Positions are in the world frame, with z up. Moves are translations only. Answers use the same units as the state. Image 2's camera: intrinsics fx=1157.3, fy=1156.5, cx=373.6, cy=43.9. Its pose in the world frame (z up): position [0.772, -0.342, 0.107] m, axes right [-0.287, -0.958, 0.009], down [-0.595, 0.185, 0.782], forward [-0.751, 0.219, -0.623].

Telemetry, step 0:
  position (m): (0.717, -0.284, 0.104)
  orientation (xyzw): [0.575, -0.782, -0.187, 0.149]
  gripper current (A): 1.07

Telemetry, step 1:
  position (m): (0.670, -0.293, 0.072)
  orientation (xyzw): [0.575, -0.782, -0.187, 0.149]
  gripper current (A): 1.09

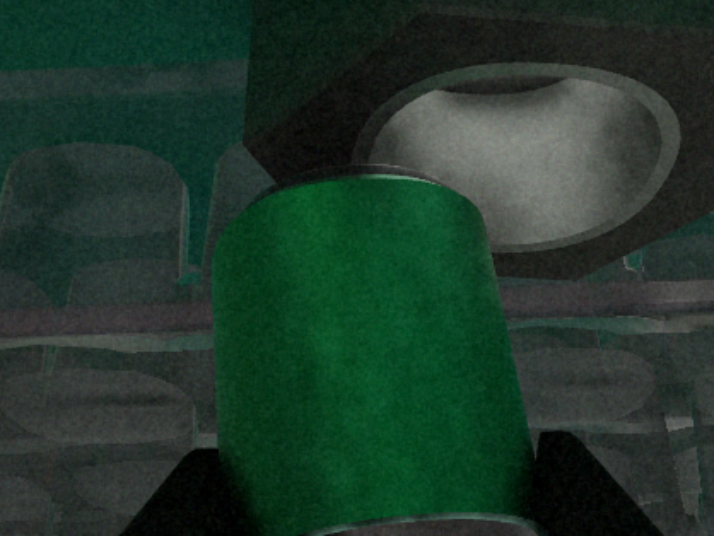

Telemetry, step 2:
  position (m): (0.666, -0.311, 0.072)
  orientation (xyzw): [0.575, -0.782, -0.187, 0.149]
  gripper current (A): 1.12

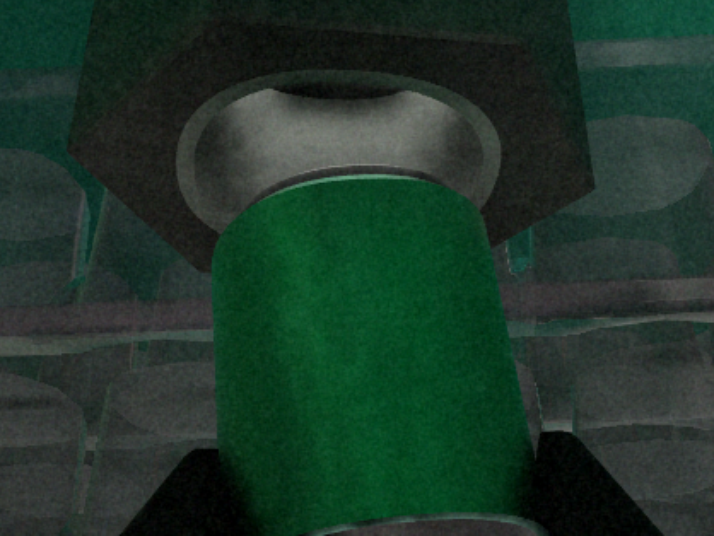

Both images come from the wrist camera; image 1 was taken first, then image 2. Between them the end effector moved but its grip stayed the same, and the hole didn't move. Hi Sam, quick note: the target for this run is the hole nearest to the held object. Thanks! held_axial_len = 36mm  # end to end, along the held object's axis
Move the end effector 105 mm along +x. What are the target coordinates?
(0.771, -0.311, 0.072)
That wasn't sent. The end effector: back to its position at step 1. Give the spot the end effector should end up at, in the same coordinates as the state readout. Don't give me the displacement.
(0.670, -0.293, 0.072)
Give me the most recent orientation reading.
[0.575, -0.782, -0.187, 0.149]
